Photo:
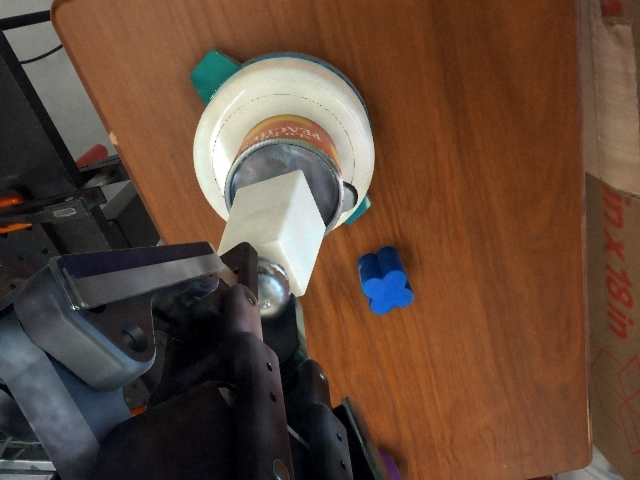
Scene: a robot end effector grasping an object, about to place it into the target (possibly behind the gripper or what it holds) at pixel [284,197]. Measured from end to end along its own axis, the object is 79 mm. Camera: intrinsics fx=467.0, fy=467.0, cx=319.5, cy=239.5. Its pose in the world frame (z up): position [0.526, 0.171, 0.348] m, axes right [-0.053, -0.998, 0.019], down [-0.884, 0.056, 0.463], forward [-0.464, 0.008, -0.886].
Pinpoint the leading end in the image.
[282, 208]
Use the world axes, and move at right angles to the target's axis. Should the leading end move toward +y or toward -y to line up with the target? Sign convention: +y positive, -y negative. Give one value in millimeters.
0
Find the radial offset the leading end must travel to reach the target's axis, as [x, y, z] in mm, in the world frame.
[-0.2, -0.5, 0.0]
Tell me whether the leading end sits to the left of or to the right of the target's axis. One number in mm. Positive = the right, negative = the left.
0
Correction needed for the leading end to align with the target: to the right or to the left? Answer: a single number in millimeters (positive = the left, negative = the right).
0
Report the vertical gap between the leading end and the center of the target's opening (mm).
15
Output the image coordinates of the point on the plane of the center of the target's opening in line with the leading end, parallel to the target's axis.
[283, 197]
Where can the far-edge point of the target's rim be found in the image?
[278, 244]
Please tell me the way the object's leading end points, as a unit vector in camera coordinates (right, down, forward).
[0.07, -0.53, 0.85]
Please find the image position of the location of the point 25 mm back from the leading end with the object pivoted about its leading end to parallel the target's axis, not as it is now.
[279, 230]
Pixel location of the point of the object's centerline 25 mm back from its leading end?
[274, 234]
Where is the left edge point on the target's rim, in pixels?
[230, 189]
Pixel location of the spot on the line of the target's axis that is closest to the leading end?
[283, 208]
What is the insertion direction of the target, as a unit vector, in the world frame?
[0.00, 0.00, -1.00]
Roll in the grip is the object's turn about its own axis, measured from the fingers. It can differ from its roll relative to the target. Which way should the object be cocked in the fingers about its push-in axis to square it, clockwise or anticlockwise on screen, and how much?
anticlockwise, 14°
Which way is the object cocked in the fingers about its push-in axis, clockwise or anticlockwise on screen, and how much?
clockwise, 14°
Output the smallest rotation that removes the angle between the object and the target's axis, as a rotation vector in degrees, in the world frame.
[5, 4, 0]
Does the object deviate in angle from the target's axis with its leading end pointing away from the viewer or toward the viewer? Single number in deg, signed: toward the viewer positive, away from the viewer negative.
5
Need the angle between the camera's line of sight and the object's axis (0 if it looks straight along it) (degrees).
29
